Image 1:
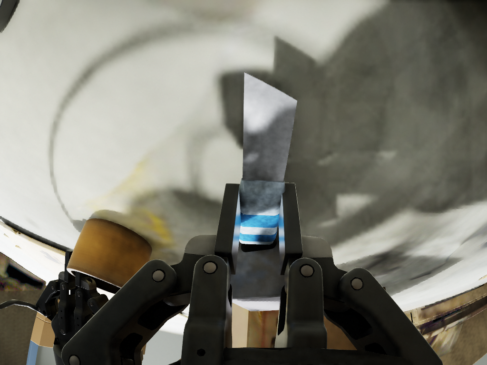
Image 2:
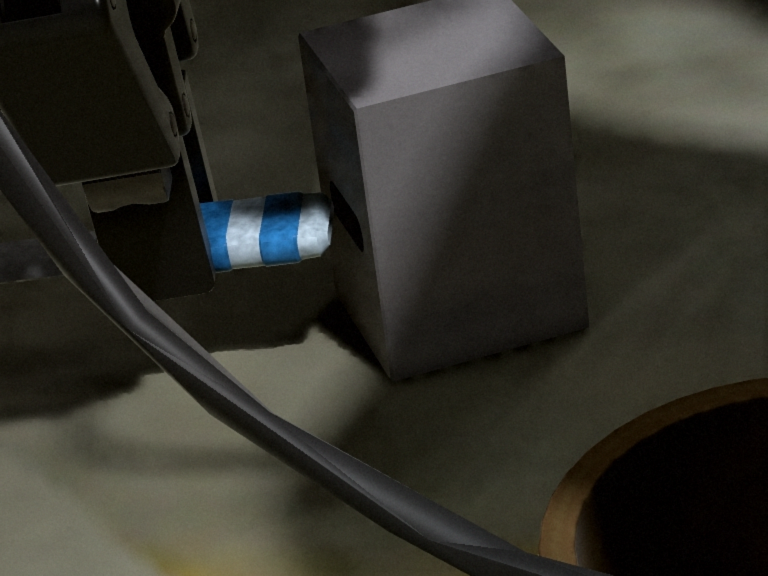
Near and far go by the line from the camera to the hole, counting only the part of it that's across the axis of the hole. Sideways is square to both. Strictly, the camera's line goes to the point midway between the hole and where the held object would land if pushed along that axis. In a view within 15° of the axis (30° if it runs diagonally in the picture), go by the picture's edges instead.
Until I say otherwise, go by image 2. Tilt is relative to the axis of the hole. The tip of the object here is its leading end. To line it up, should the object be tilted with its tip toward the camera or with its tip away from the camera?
Tilt it 19.8° with its tip away from the camera.
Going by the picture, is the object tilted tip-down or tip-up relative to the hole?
tip-down
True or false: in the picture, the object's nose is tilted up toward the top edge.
False
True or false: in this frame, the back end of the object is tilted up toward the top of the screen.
True
